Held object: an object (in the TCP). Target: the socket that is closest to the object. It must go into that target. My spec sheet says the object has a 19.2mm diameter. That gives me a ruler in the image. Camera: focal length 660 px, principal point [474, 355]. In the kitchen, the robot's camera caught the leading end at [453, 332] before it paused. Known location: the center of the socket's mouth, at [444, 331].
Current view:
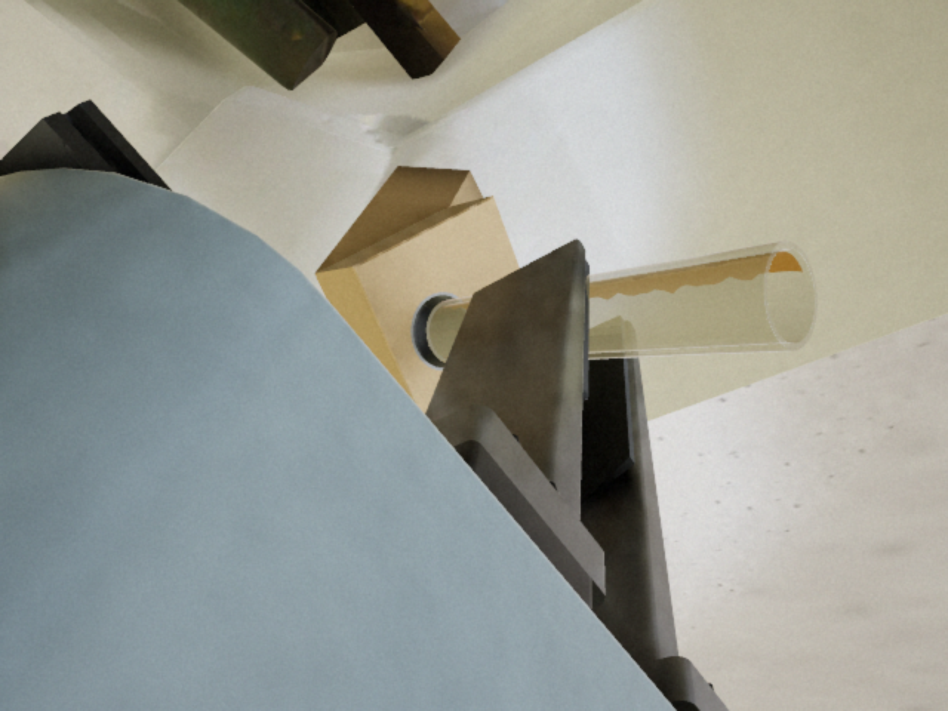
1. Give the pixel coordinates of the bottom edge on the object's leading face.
[454, 364]
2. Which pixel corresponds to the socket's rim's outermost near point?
[413, 331]
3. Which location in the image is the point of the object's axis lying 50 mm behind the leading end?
[579, 318]
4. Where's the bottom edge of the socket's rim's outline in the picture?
[444, 367]
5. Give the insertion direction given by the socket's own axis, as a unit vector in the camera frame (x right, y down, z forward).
[-0.62, -0.03, 0.79]
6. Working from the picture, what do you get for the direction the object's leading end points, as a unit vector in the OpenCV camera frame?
[-0.61, 0.04, 0.79]
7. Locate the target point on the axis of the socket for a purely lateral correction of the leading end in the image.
[462, 331]
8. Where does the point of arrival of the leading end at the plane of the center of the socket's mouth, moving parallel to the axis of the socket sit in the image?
[434, 332]
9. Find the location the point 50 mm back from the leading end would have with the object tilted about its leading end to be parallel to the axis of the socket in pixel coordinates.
[580, 331]
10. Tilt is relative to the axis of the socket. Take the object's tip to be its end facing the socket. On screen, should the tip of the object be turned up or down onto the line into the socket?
up
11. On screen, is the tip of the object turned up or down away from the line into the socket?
down
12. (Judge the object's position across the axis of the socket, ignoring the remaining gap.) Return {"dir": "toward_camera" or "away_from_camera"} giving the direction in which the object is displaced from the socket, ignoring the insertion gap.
{"dir": "toward_camera"}
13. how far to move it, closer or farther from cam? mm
farther, 3.5 mm
